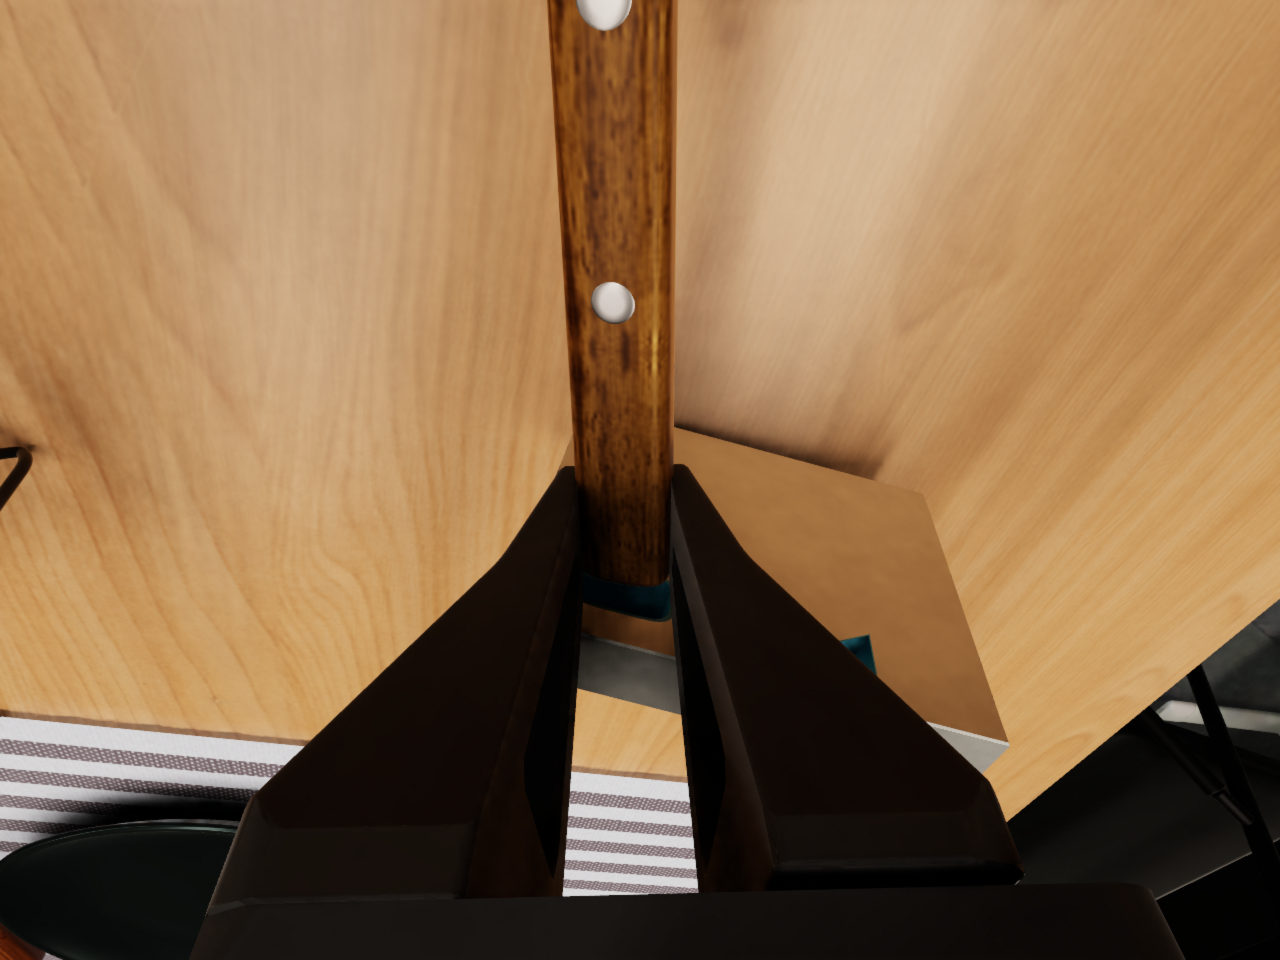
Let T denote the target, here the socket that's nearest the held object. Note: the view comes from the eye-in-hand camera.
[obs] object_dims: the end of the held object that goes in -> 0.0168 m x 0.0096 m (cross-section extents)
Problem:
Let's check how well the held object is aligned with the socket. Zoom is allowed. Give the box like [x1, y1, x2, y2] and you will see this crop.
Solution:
[450, 280, 850, 680]
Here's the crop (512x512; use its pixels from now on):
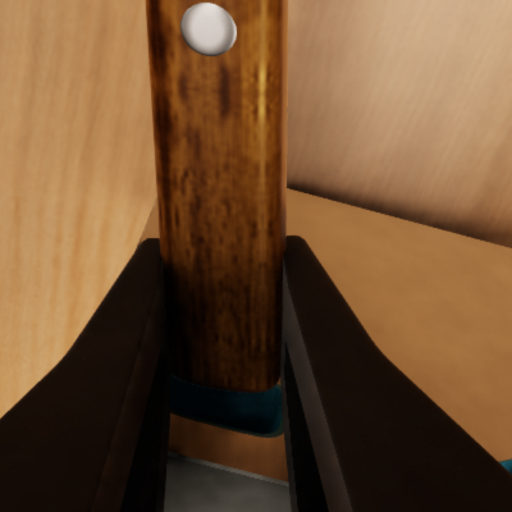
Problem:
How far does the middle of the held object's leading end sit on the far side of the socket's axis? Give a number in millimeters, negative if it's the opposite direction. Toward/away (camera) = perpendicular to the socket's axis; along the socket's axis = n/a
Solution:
+1.7
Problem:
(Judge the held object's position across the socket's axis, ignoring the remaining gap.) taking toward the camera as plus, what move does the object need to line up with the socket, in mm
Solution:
+1.7 mm
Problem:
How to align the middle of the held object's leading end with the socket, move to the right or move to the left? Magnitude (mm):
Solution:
right, 0.5 mm
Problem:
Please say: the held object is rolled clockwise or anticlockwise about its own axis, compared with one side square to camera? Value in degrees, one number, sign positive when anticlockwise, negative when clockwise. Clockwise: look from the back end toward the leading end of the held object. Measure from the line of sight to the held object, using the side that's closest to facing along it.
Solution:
-13
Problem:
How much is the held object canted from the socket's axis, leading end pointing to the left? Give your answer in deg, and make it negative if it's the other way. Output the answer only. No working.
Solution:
-13
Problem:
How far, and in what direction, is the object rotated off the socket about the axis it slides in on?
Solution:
3 degrees clockwise
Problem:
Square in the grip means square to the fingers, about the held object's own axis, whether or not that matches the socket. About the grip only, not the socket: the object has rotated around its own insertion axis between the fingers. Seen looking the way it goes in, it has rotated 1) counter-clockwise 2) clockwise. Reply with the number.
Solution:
2
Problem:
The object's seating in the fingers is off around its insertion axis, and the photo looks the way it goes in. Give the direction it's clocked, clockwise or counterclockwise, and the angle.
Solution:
clockwise, 12°
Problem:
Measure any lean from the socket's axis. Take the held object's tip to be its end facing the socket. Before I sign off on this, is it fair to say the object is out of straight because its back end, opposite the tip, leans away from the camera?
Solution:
No
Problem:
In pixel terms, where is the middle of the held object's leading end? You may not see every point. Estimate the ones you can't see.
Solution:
(226, 375)
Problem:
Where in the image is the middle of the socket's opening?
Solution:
(223, 396)
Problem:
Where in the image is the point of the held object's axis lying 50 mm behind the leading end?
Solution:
(218, 69)
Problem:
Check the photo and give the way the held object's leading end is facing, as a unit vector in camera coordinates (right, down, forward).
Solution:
[0.01, 0.78, 0.62]
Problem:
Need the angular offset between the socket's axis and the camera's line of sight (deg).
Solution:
44 deg
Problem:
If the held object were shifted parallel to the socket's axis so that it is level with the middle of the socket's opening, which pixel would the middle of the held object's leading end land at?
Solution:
(223, 388)
